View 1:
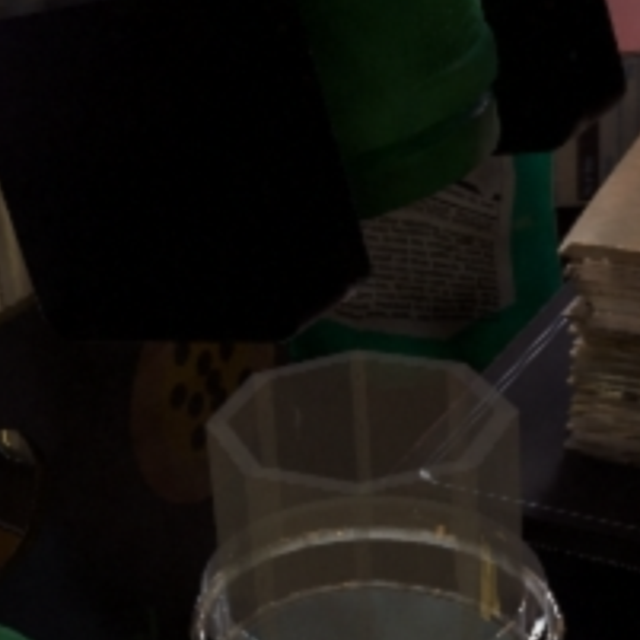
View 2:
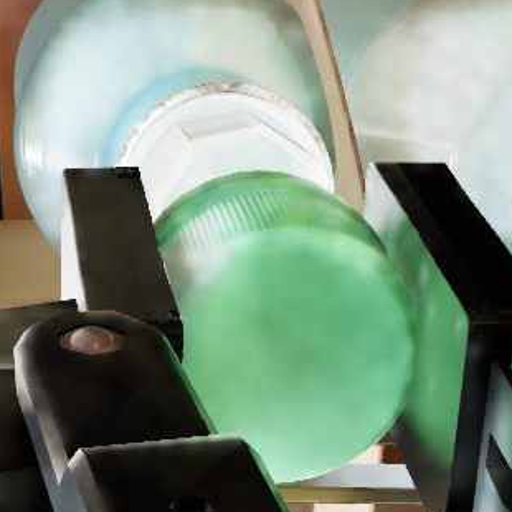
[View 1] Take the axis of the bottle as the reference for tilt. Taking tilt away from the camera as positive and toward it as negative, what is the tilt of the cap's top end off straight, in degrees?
+3°

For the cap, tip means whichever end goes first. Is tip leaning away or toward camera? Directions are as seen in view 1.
toward

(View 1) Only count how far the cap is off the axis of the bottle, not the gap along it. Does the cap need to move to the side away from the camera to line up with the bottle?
No

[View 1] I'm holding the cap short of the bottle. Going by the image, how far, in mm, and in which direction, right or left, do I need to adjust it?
2 mm, right

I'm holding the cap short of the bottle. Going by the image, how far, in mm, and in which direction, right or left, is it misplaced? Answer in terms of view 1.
2 mm, left

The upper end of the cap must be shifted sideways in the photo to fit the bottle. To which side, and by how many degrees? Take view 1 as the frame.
Right, 7°

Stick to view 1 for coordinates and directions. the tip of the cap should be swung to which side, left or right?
left

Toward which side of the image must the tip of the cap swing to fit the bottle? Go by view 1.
Left
